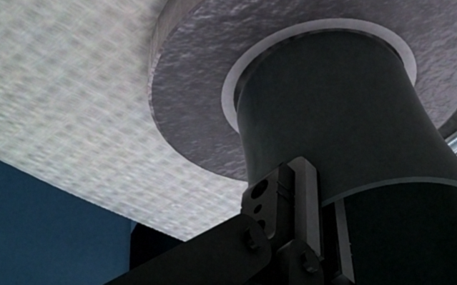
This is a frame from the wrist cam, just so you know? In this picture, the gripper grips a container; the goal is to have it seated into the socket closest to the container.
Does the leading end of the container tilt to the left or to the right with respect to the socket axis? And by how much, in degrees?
Left, 4°
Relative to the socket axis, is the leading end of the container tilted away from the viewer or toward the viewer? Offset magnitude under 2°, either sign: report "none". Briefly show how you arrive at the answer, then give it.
If it were straight, the container would be seen about 52° from end-on
It's seen about 38° from end-on
Its back end leans 52 - 38 = 14° toward the viewer, so its leading end points away from the viewer
Answer: Away
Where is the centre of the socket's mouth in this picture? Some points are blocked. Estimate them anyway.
[320, 92]
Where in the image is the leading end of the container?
[324, 106]
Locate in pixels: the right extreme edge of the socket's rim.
[405, 71]
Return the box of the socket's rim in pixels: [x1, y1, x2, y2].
[233, 28, 404, 145]
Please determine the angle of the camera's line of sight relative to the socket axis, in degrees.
50°
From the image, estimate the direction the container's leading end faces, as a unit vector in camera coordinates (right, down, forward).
[-0.19, -0.51, 0.84]
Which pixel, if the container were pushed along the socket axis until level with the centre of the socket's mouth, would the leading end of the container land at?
[320, 90]
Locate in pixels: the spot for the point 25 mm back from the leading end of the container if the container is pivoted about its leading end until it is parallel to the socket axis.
[335, 150]
